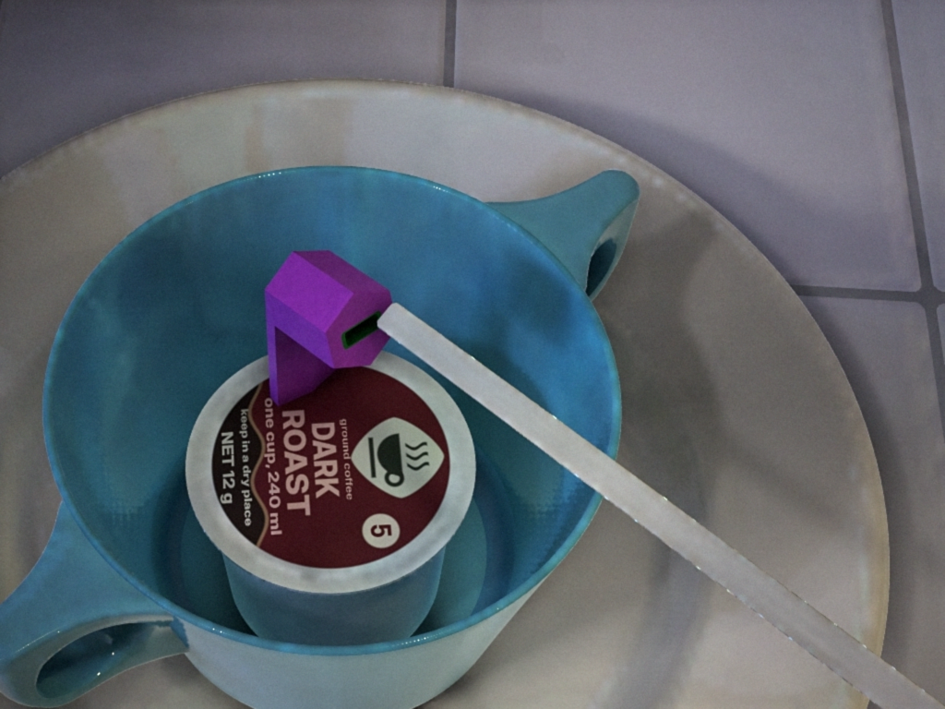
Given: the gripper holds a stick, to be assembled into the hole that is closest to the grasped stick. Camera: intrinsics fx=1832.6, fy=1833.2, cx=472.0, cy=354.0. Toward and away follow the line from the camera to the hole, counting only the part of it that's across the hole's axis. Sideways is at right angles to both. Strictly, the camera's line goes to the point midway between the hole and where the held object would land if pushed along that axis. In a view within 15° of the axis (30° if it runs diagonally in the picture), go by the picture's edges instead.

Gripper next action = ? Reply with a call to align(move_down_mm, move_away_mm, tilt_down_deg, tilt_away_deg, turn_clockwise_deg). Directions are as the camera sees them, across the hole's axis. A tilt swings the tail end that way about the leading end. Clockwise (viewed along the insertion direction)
align(4.2, 0.3, -2, 0, 27)

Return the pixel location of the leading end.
(386,314)

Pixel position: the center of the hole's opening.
(362,330)

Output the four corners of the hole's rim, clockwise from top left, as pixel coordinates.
(344,333), (376,313), (379,326), (347,347)

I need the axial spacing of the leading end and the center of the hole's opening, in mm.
2.6

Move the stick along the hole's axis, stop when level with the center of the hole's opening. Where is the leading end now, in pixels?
(376,307)
